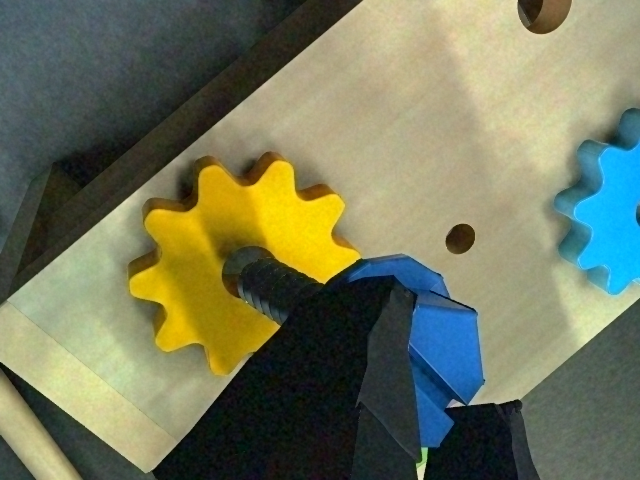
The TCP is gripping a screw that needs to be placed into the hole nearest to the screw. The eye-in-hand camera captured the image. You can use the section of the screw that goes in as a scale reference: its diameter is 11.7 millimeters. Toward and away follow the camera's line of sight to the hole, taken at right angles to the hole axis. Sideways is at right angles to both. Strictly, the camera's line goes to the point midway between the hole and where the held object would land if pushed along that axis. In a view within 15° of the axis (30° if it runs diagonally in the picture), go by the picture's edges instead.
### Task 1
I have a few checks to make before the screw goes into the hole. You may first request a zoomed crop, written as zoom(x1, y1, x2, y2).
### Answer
zoom(190, 240, 310, 360)
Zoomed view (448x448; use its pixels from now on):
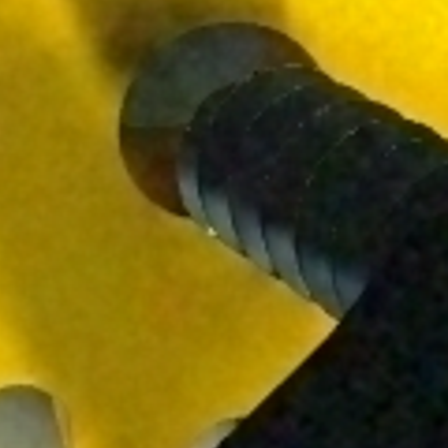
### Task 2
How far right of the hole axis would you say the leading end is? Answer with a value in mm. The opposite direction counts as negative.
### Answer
0.5
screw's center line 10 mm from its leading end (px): (334, 204)
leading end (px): (254, 156)
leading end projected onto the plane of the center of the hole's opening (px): (236, 124)
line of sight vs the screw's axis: 32.1°
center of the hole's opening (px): (226, 124)
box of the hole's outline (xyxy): [119, 23, 331, 221]
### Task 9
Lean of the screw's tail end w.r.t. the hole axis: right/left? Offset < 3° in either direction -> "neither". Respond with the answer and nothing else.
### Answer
right
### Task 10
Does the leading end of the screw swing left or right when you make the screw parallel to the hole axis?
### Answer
right
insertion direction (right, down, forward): [-0.30, -0.34, 0.89]
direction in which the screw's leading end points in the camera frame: [-0.53, -0.22, 0.82]
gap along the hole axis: 5.1 mm
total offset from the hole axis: 0.6 mm
